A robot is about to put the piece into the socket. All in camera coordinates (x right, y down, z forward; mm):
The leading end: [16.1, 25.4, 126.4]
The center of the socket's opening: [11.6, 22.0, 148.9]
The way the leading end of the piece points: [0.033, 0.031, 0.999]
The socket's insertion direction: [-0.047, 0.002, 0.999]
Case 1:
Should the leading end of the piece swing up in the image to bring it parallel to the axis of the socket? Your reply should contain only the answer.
yes
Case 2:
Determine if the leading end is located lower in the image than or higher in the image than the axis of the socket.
lower
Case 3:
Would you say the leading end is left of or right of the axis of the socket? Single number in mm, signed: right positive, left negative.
3
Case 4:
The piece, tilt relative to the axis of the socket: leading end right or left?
right
